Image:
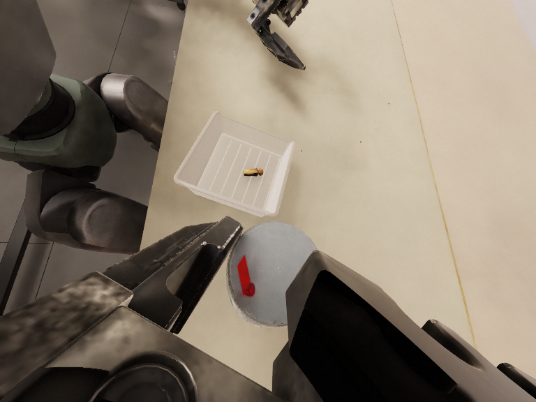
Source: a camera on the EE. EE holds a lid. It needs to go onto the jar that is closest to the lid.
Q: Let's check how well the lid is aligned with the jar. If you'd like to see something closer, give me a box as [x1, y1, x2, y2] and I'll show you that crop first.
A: [180, 222, 360, 402]
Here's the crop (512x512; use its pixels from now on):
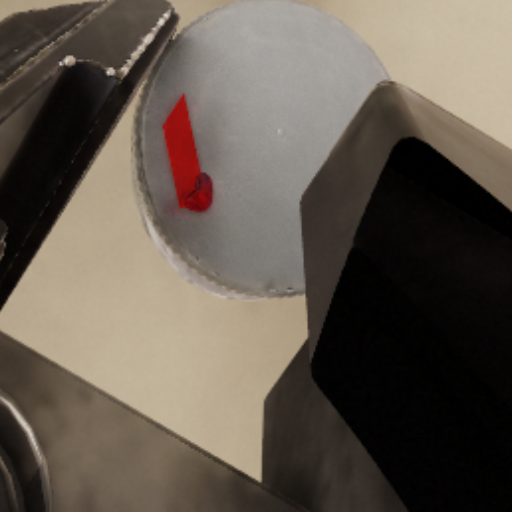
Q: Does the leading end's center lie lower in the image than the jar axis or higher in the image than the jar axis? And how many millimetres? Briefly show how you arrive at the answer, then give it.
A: Leading end at (267, 134), jar at (260, 175)
Gap along the axis ≈ 4.5 mm
Pushed straight on, it lands at (262, 132)
Its miss has a component of 43.1 px up in the image
Scale that way ≈ 5.44 px/mm
Offset = 43.1 / 5.44 = 7.9 mm
Answer: higher, 7.9 mm
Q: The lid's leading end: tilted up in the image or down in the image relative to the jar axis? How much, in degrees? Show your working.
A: Leading end at (267, 134)
10 mm back along its center line: (282, 131)
If it were straight, that would be at (279, 139)
The difference has a component of 8.1 px up in the image
At about 6.13 px/mm, that's 8.1 / 6.13 = 1.3 mm
Its back end leans asin(1.3 / 10) = 7° that way, so its leading end points down in the image
Answer: down, 7°
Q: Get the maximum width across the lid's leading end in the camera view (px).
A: 286 px
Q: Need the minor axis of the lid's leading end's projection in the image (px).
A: 257 px
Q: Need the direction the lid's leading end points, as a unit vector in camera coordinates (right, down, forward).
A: [-0.24, 0.38, 0.89]
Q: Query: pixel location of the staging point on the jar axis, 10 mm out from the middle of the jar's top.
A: (272, 184)
